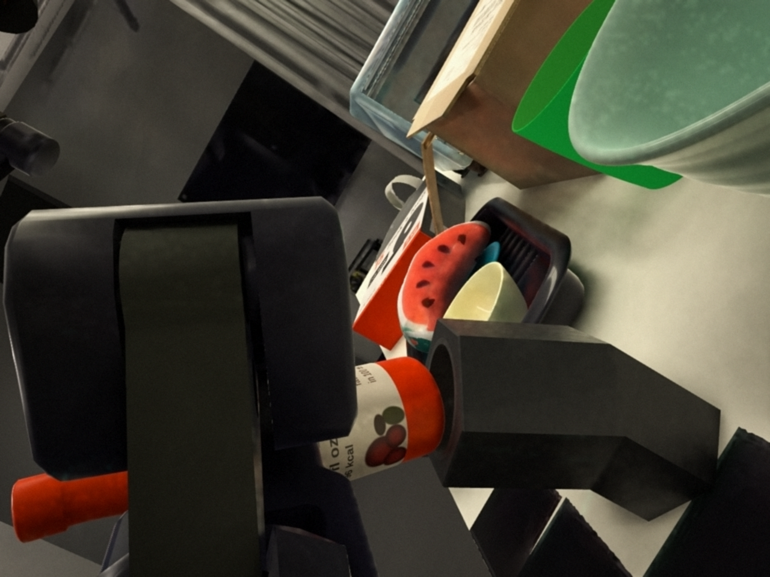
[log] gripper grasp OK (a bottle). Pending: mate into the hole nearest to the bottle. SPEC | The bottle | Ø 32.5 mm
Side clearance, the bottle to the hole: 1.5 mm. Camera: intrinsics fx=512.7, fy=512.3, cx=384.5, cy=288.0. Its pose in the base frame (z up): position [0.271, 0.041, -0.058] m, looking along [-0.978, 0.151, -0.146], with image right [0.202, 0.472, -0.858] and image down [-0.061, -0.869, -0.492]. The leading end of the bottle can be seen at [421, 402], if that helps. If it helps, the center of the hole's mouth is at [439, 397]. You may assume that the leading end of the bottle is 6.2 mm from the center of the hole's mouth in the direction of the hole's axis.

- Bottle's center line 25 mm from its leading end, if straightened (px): [345, 399]

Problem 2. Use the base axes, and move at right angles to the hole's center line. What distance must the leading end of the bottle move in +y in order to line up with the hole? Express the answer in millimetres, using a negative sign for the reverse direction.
2
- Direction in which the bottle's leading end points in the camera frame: [0.88, -0.13, 0.46]

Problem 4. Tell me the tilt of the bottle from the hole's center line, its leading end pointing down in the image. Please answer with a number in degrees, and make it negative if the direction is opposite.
-15

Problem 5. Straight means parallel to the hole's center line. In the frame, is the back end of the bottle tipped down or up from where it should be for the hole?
down
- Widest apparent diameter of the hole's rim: 109 px
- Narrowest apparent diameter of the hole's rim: 27 px
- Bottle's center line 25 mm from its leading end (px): [352, 421]
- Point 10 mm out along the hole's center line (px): [409, 396]

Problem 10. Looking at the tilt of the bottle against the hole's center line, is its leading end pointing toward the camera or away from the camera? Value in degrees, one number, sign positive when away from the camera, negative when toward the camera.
18

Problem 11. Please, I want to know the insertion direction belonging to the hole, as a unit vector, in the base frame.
[0.06, 0.43, -0.90]

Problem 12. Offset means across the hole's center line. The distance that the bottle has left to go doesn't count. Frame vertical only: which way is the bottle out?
Toward the bottom

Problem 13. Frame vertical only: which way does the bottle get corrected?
Toward the top

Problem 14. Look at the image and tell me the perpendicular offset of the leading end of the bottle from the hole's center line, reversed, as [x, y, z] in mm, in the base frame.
[-0.6, 1.6, 0.7]

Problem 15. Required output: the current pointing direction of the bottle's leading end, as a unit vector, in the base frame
[-0.27, 0.60, -0.76]
